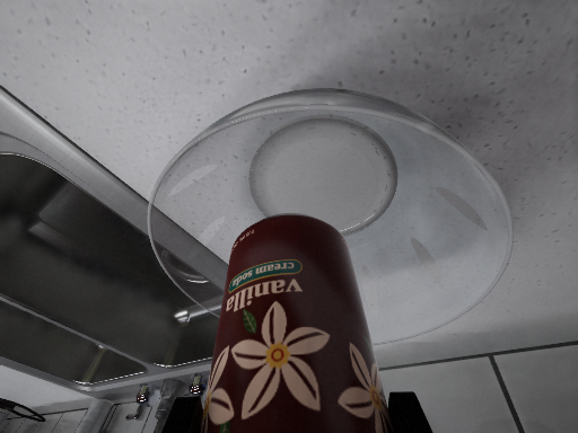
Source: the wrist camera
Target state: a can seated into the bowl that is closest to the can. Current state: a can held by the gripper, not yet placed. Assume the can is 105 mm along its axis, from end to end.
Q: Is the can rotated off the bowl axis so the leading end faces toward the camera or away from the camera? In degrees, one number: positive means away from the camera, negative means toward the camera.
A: 0
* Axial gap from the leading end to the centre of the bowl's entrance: 7 mm

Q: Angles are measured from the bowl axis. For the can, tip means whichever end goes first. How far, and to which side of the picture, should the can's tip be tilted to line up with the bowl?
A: 8° to the right

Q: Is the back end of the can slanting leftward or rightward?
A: It slants rightward.

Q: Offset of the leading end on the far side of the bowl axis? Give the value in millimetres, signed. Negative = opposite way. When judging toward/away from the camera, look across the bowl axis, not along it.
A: -29

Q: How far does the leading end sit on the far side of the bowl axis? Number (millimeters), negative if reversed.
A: -29
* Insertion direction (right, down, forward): [0.12, -0.66, 0.74]
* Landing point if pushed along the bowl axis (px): (291, 236)
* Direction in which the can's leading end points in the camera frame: [-0.02, -0.67, 0.74]
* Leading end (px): (290, 245)
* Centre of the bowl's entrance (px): (315, 273)
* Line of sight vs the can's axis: 48°
